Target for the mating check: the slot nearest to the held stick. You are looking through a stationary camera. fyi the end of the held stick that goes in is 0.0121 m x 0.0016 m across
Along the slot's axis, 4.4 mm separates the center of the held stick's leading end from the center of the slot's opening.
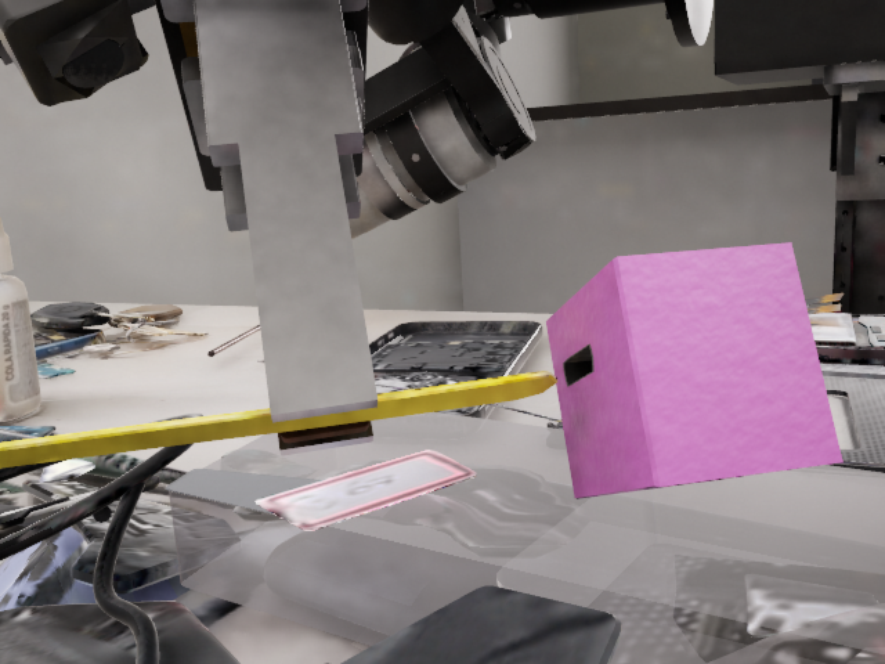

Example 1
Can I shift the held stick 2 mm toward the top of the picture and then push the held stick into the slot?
No. Twist the held stick 8° clockwise, as seen from its back end. Then make that move, and push it straight in.
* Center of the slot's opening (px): (577, 366)
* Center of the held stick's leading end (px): (556, 381)
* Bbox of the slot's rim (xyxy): [564, 346, 592, 385]
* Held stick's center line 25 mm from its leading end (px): (413, 399)
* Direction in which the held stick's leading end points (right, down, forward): [0.98, -0.11, 0.17]
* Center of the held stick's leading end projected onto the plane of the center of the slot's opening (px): (580, 379)
